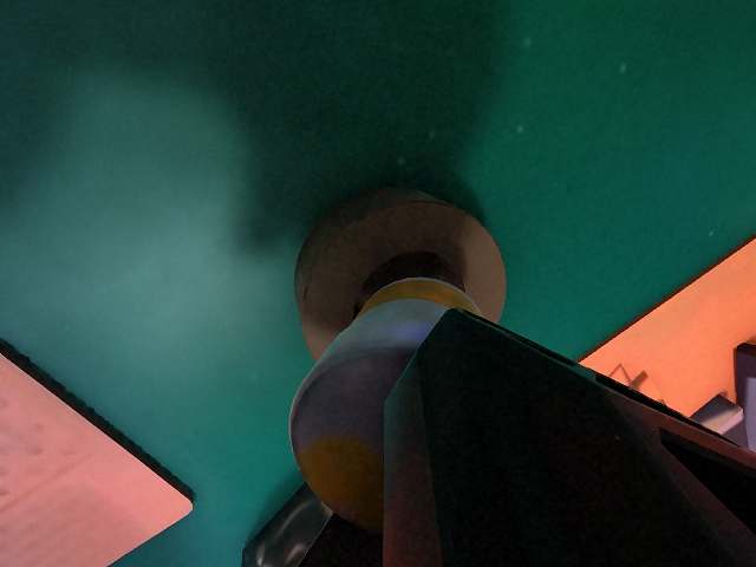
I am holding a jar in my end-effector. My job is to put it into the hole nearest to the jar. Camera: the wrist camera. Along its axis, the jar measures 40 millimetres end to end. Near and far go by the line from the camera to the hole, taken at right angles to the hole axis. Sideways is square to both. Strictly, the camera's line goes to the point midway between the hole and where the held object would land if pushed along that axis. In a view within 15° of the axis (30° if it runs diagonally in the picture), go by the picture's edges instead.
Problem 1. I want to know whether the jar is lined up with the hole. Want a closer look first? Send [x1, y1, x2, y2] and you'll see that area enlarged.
[280, 210, 550, 480]
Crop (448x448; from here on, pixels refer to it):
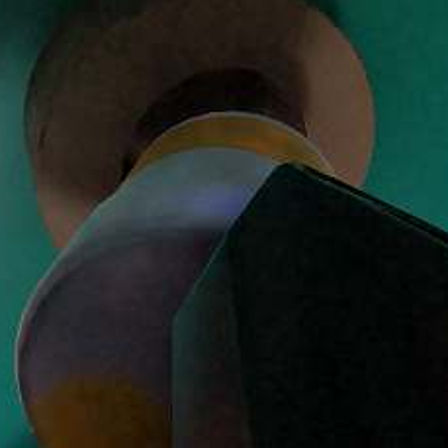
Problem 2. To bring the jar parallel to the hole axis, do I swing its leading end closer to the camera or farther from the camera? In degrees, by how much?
Closer, 20.9°
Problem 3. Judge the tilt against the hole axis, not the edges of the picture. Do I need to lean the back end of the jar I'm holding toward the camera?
No.
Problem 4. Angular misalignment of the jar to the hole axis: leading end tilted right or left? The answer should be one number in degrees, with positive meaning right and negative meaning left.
19.1
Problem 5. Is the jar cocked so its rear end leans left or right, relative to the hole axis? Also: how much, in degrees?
Left, 19.1°
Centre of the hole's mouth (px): [217, 164]
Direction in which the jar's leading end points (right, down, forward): [0.20, -0.30, 0.93]
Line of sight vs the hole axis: 33.5°
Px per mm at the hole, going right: 6.2
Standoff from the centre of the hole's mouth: 14.8 mm
